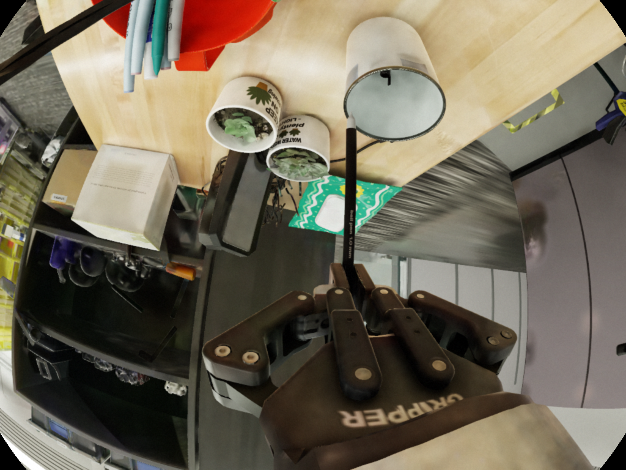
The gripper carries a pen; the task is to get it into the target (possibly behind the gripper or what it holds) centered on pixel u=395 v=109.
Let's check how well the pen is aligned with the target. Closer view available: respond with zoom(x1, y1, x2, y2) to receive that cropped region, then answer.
zoom(210, 0, 520, 310)
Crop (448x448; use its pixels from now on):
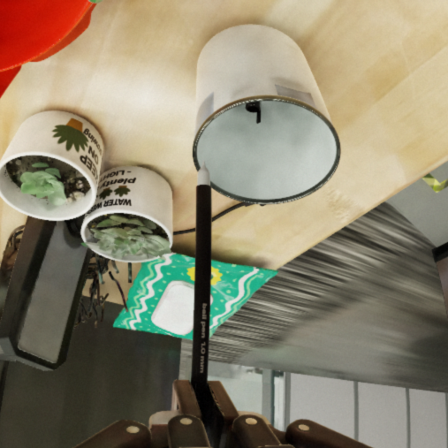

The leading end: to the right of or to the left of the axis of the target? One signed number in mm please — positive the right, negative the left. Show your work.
Leading end at (203, 160), target at (267, 158)
Gap along the axis ≈ 2.7 mm
Pushed straight in, it lands at (203, 156)
Its miss has a component of 63.9 px to the left
Scale that way ≈ 2.04 px/mm
Offset = 63.9 / 2.04 = 31.3 mm
Answer: -31.3

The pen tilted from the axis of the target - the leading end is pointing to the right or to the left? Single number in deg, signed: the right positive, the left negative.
1

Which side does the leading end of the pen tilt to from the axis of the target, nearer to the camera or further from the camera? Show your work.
Leading end at (203, 160)
50 mm back along its center line: (203, 258)
If it were straight, that would be at (202, 243)
The difference has a component of 19.3 px further from the camera
At about 1.26 px/mm, that's 19.3 / 1.26 = 15.3 mm
Its back end leans asin(15.3 / 50) = 18° that way, so its leading end points nearer to the camera
Answer: nearer

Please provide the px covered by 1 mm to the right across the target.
2.0

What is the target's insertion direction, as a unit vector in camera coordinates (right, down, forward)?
[0.09, -0.95, 0.31]

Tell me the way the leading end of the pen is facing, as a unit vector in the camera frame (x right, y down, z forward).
[0.04, -1.00, 0.01]
